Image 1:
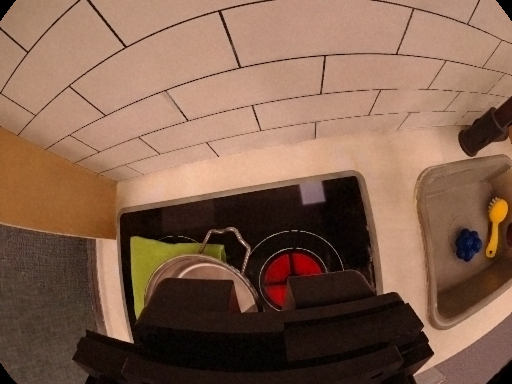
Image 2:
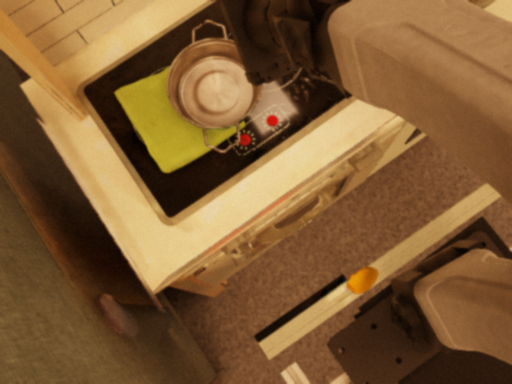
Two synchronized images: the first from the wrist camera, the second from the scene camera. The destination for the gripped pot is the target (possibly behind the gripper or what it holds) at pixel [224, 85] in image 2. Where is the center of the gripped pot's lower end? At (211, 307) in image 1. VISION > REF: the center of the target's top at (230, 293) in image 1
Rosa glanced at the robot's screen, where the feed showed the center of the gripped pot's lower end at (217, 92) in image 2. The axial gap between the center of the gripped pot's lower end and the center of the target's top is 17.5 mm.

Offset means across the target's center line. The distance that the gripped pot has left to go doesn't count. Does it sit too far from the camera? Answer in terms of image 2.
No.
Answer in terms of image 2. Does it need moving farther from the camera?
Yes.
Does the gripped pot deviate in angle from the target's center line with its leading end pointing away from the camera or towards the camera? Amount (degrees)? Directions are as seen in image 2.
Away, 1°
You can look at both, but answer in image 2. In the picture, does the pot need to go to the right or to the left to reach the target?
It needs to go to the right.
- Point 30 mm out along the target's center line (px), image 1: (219, 301)
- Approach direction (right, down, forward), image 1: [0.17, 0.24, 0.96]
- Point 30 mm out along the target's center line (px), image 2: (221, 74)
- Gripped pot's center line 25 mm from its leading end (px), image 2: (215, 83)
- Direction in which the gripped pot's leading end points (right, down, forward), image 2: [0.03, 0.19, 0.98]
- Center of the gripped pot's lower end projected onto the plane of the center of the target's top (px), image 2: (218, 98)
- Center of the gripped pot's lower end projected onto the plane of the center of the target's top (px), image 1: (218, 302)
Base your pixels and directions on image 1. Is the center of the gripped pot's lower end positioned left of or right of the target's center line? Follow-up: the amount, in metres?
Left, 0.0119 m
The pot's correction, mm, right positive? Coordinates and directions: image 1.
11.9 mm
